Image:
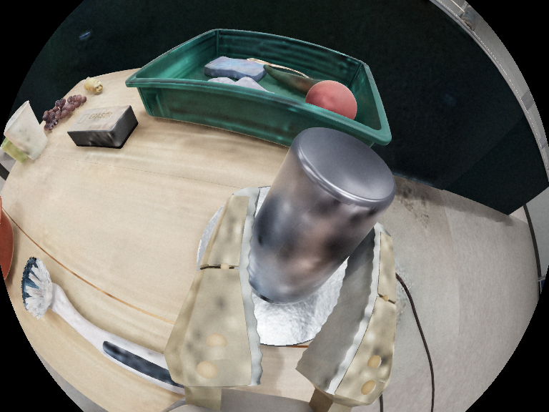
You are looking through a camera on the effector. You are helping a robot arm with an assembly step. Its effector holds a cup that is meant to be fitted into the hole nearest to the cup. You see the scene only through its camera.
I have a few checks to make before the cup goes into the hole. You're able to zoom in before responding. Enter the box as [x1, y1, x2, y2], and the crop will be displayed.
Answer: [150, 130, 400, 380]
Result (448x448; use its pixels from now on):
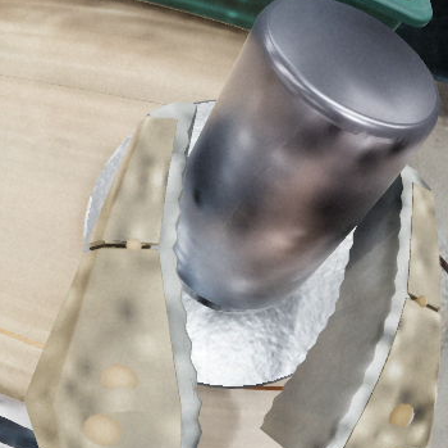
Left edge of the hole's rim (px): x=160, y=231
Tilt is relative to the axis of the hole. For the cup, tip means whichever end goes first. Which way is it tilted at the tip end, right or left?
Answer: left
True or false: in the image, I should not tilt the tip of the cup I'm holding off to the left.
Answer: True
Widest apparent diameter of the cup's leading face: 162 px
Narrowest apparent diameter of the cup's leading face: 144 px
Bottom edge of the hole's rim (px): x=241, y=314
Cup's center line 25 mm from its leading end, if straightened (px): x=256, y=217
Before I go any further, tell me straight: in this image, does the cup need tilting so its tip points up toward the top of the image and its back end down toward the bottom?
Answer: Yes
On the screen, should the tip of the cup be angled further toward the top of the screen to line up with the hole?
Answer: Yes
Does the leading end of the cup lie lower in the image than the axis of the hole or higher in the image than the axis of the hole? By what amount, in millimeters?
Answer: 1.1 mm higher
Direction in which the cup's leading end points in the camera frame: [-0.21, 0.60, 0.77]
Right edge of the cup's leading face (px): x=316, y=230
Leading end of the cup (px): x=243, y=229
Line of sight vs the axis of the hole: 15°
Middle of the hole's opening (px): x=240, y=234
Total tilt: 12°
